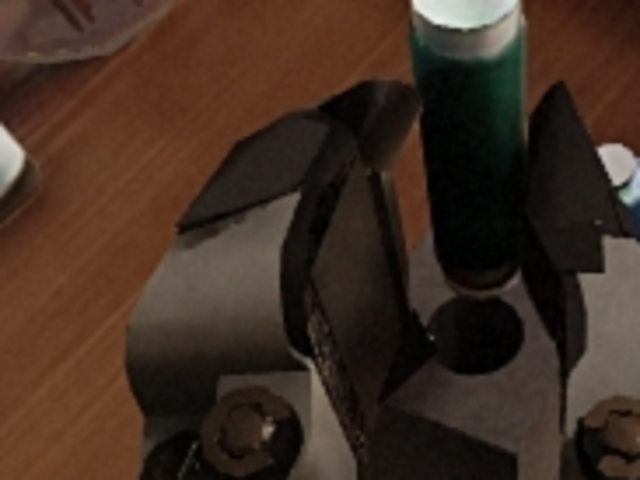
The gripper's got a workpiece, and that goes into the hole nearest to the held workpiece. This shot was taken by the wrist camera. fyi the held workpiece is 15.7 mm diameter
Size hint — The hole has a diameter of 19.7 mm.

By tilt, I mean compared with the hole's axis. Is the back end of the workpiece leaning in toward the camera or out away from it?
toward
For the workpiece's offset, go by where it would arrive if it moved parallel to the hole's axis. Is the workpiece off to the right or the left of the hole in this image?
The right
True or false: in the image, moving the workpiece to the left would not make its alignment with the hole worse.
True
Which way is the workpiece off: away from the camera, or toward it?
toward
